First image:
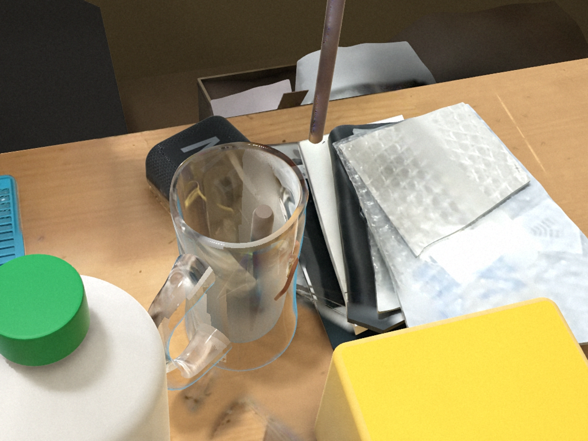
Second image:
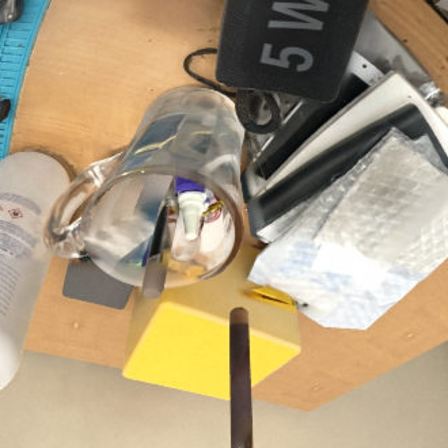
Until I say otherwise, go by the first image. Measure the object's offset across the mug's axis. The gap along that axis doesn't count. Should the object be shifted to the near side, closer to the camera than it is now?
Yes

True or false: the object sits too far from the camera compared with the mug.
True

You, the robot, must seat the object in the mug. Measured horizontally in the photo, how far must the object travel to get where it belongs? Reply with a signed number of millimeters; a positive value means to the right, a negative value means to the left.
-36 mm

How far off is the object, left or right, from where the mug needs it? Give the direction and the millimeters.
36 mm right
